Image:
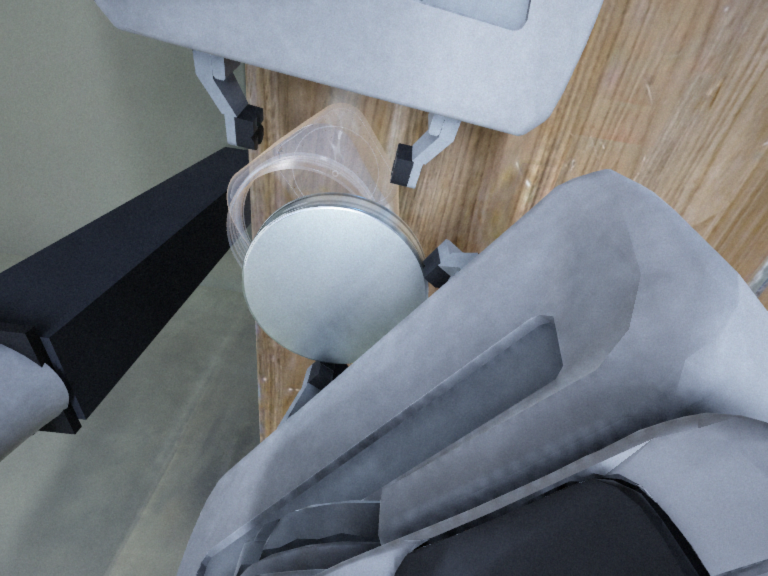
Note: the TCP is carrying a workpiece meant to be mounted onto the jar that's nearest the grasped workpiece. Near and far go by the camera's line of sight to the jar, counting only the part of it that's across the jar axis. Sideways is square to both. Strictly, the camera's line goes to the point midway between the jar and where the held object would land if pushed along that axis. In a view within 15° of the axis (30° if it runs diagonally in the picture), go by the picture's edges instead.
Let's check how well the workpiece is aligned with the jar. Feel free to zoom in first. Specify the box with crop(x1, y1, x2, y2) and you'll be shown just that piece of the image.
crop(110, 0, 530, 420)
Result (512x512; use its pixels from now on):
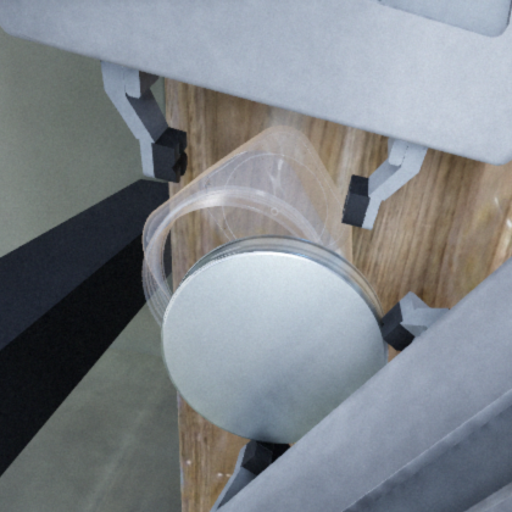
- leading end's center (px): (279, 339)
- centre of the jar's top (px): (234, 295)
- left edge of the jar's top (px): (141, 261)
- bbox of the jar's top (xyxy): [140, 201, 325, 369]
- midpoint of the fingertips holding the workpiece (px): (332, 385)
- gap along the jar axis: 20.4 mm
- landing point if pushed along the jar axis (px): (285, 315)
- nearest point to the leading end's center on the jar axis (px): (222, 318)

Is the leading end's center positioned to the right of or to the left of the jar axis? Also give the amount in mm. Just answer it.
22.9 mm right

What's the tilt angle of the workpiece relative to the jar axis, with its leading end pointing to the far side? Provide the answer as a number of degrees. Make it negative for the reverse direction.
1.3

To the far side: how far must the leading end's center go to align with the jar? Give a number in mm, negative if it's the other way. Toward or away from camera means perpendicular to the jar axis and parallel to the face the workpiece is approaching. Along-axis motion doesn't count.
-0.6
